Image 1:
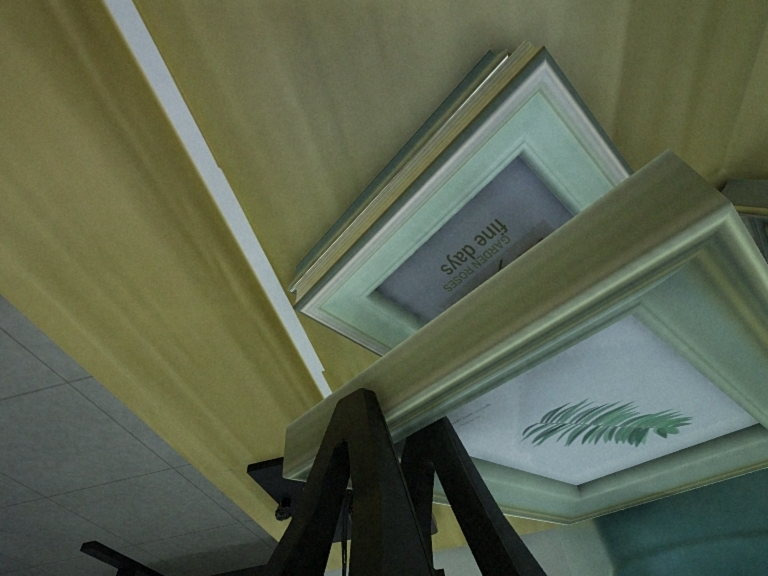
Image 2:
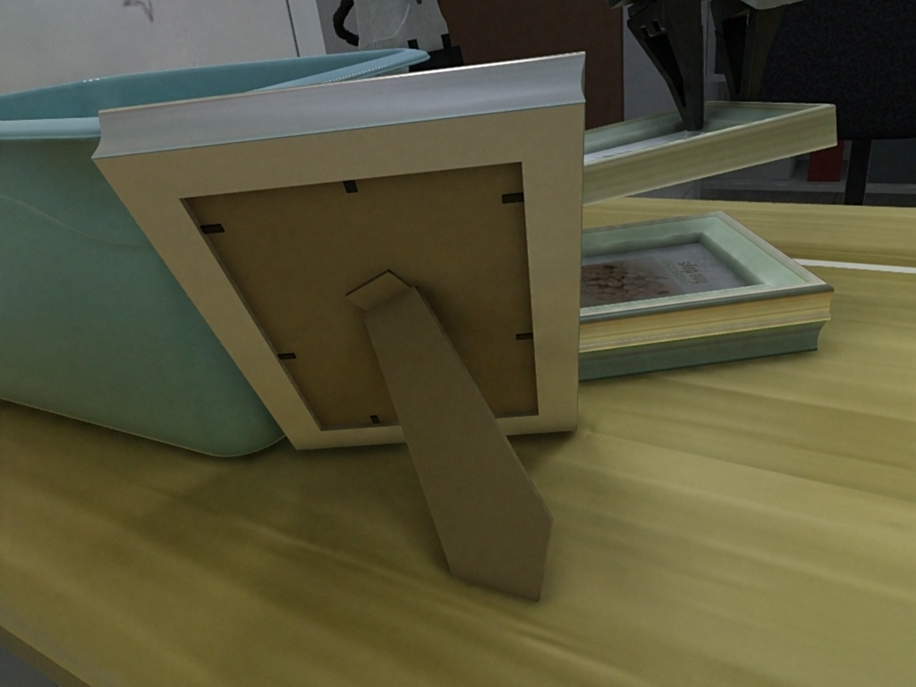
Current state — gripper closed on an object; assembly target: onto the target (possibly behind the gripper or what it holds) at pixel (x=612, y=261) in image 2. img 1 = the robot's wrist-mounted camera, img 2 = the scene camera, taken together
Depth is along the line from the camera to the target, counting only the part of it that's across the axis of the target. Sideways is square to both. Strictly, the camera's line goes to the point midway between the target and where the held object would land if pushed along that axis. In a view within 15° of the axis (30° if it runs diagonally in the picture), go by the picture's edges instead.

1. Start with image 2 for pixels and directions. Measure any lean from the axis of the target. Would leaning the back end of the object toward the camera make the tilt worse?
No
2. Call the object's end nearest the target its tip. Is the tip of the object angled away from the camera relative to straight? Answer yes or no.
no
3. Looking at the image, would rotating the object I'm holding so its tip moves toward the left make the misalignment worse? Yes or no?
No
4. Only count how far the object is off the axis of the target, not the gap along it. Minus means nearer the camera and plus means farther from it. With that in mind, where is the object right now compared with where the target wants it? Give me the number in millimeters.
+2.2 mm
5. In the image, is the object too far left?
Yes
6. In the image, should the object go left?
No
